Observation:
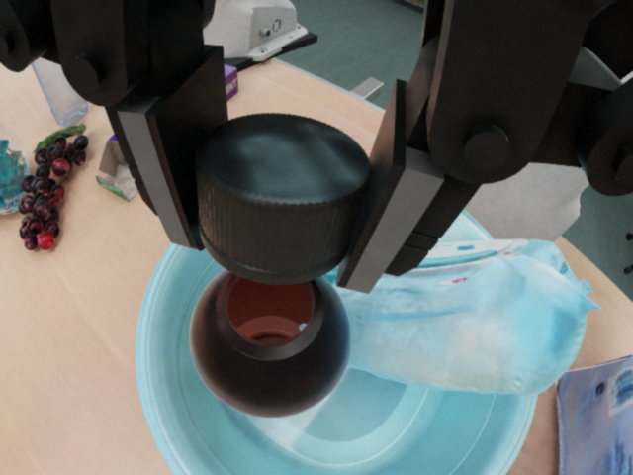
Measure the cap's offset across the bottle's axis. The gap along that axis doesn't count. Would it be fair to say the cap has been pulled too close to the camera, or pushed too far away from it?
pushed

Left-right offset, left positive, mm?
-1.1 mm

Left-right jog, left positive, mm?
1.1 mm

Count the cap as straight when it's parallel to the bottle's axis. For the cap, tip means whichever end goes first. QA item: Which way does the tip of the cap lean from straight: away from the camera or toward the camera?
The tip leans 13° toward the camera.

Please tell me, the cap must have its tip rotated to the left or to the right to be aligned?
To the right.
